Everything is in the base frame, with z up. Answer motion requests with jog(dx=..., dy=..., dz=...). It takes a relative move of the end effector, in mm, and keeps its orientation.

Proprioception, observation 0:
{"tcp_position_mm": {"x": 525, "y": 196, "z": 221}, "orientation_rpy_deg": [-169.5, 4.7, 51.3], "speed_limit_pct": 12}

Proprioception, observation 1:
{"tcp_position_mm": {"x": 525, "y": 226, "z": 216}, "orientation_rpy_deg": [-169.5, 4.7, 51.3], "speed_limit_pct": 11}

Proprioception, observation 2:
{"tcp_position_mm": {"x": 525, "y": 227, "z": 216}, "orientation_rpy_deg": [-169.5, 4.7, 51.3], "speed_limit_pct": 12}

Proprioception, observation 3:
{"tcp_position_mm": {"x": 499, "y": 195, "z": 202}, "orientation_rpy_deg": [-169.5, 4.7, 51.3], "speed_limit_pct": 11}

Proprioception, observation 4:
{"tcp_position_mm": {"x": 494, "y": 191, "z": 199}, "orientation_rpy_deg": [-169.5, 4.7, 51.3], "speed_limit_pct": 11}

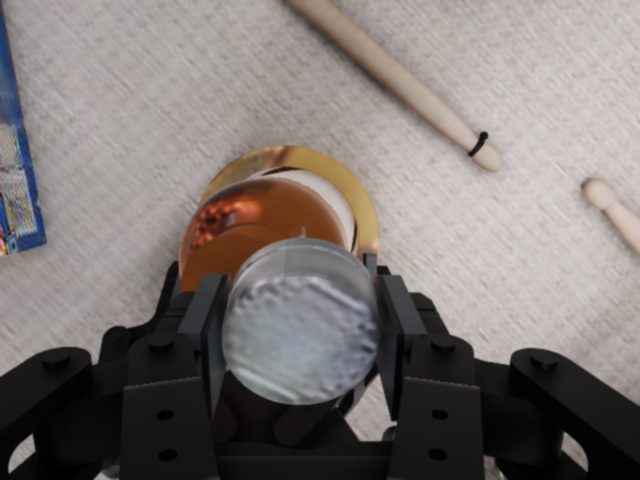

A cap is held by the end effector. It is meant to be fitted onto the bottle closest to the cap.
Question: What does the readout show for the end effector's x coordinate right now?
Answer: 494 mm
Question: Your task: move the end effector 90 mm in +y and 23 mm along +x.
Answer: jog(dx=23, dy=90, dz=0)
